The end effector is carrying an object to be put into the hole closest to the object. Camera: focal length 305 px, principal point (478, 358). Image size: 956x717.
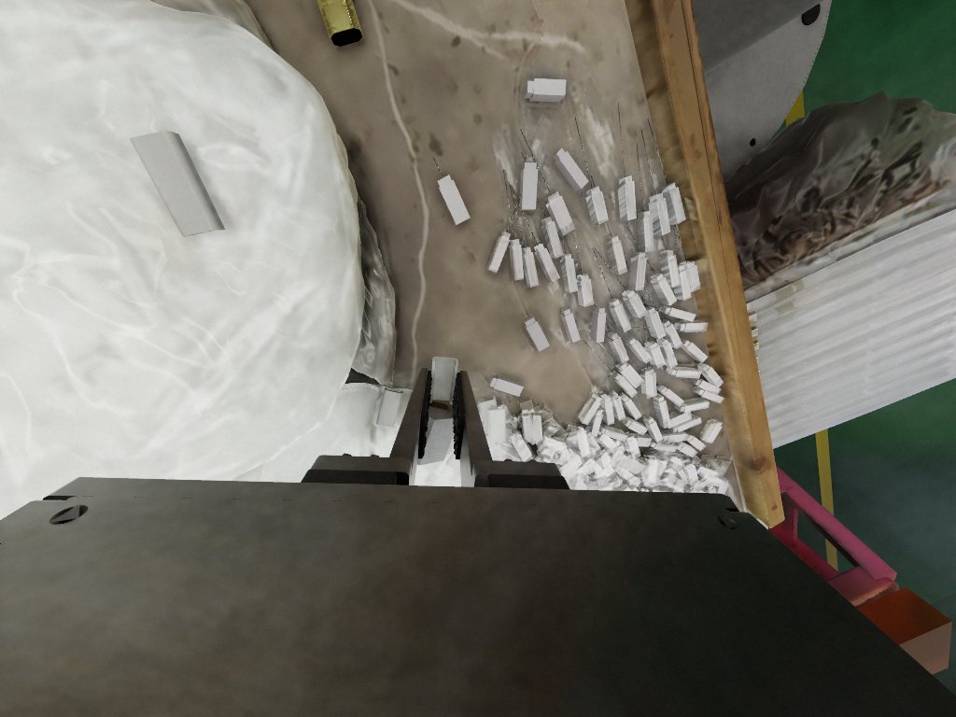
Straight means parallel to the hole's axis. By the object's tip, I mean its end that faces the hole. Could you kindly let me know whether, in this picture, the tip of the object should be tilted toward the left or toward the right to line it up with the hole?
The tip should be tilted toward the left.
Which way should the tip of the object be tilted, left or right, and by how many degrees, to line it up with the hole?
Left, 10 degrees
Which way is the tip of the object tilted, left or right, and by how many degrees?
Right, 10 degrees
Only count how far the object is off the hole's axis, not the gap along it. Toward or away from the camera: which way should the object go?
Away from the camera
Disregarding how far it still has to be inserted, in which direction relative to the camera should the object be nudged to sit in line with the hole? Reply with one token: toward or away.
away
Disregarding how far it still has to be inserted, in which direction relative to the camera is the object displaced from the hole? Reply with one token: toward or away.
toward
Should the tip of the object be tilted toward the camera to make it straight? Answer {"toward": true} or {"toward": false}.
{"toward": true}
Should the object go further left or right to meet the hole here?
left
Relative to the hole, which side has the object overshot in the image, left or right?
Right
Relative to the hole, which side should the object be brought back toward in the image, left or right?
Left
